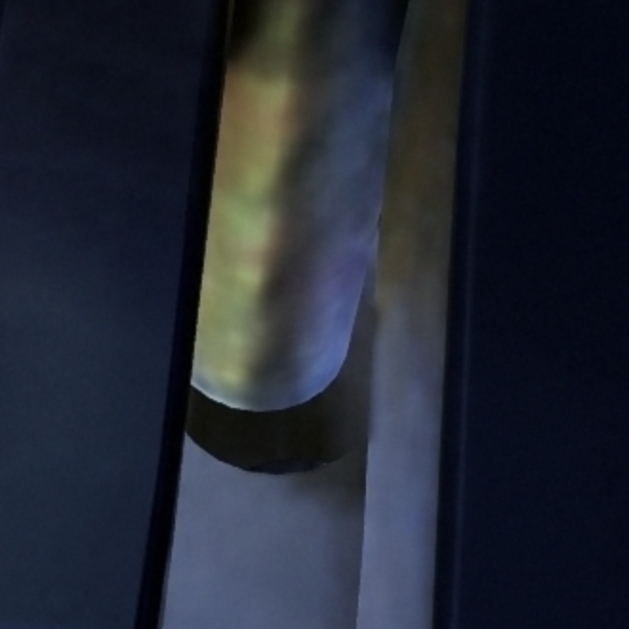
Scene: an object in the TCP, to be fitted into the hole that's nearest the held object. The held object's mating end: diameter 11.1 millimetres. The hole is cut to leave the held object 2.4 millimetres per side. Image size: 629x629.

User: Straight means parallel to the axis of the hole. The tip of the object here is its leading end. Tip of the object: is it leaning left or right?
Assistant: Left.

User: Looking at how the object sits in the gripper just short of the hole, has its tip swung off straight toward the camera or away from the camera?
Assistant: Its tip has swung 2.4° toward the camera.

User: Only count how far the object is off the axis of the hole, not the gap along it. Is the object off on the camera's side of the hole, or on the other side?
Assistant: the camera's side

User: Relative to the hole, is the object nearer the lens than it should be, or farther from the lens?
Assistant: Nearer

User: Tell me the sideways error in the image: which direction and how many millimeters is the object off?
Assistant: Left, 1 mm
